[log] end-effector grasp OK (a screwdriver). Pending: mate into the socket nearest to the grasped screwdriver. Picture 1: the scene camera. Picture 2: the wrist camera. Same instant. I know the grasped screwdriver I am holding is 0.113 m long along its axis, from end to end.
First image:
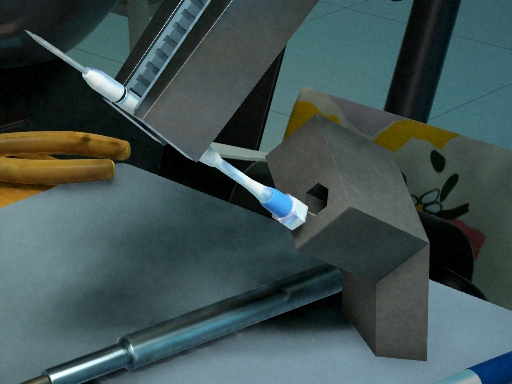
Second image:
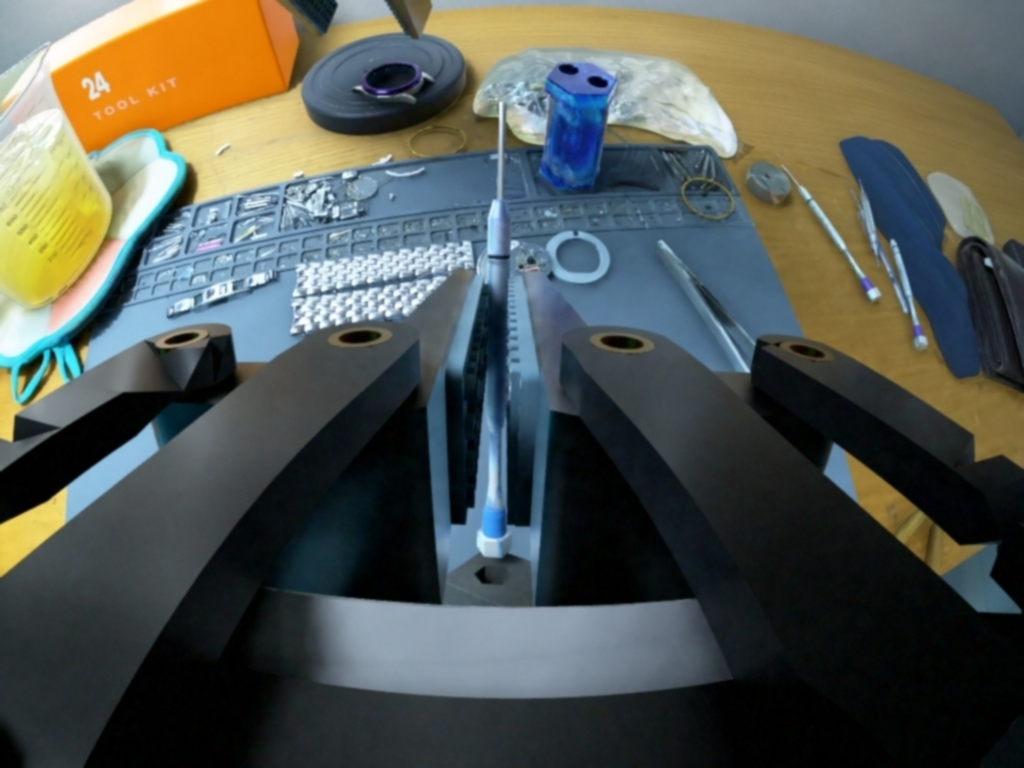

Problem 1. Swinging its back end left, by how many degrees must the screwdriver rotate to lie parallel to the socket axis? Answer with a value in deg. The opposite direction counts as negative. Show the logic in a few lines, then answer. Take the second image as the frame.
Leading end at (494, 548)
50 mm back along its center line: (496, 377)
If it were straight, that would be at (497, 370)
The difference has a component of 0.7 px left
At about 4.18 px/mm, that's 0.7 / 4.18 = 0.2 mm
Its back end leans asin(0.2 / 50) = 0° that way
Final answer: 0
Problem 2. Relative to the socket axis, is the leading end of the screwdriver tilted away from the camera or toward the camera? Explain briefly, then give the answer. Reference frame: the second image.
Leading end at (494, 548)
50 mm back along its center line: (496, 377)
If it were straight, that would be at (497, 370)
The difference has a component of 5.2 px toward the camera
At about 0.79 px/mm, that's 5.2 / 0.79 = 6.6 mm
Its back end leans asin(6.6 / 50) = 8° that way, so its leading end points away from the camera
Final answer: away
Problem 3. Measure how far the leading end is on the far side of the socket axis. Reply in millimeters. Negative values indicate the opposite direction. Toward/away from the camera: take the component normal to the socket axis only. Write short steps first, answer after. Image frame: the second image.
The second image: leading end at (494, 548), socket at (493, 575)
The first image: leading end at (295, 215), socket at (316, 199)
Let g be the gap along the axis, d the offset away from the second image's camera, and s the offset to the right in the second image
s ≈ 0.2 mm
In the second image it looks 7.5 mm out along the axis: 0.83 g + 0.56 d = 7.5
In the first image it looks 6.9 mm across the axis (down is positive): 1.0 d - 0.02 s = 6.9
Solving: g = 4.4 mm, d = 6.9 mm
Final answer: 6.9
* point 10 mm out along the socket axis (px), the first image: (293, 189)
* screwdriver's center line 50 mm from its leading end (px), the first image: (187, 141)
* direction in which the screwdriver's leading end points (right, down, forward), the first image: [0.61, 0.42, 0.67]
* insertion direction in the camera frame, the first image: [0.68, 0.30, 0.67]
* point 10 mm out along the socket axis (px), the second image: (493, 543)
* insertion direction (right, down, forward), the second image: [-0.03, 0.98, 0.21]
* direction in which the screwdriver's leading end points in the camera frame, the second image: [-0.03, 0.94, 0.33]
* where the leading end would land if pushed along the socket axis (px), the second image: (494, 561)
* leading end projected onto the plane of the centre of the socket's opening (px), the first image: (305, 220)
